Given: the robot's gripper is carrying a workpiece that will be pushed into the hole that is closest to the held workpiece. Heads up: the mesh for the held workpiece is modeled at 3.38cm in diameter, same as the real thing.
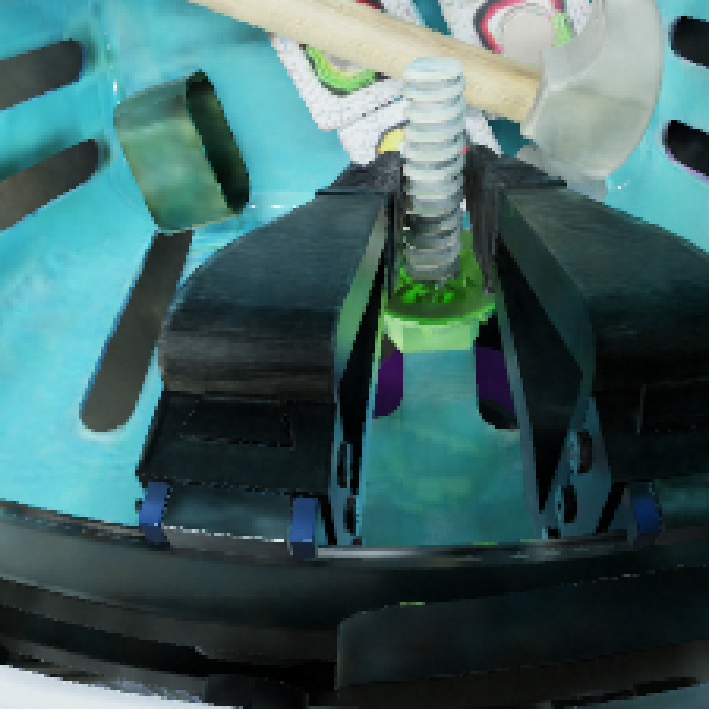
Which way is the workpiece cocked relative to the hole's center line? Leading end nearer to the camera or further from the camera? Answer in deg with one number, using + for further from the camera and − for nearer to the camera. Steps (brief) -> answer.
If it were straight, the workpiece would be seen about 57° from end-on
It's seen about 48° from end-on
Its back end leans 57 - 48 = 9° nearer to the camera, so its leading end points further from the camera
So: 9
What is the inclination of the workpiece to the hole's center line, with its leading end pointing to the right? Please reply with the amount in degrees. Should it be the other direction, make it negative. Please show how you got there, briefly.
Leading end at (431, 315)
50 mm back along its center line: (434, 109)
If it were straight, that would be at (432, 95)
The difference has a component of 2.7 px to the right
At about 5.29 px/mm, that's 2.7 / 5.29 = 0.5 mm
Its back end leans asin(0.5 / 50) = 1° that way, so its leading end points to the left
So: -1
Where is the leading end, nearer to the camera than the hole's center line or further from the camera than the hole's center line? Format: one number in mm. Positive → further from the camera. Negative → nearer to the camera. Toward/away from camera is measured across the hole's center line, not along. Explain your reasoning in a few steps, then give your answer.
Leading end at (431, 315), hole at (454, 439)
Gap along the axis ≈ 54.4 mm
Pushed straight in, it lands at (429, 483)
Its miss has a component of 45.0 px nearer to the camera
Scale that way ≈ 2.5 px/mm
Offset = 45.0 / 2.5 = 18.0 mm
So: -18.0
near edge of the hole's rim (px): (453, 483)
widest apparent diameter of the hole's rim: 129 px
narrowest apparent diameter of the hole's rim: 83 px
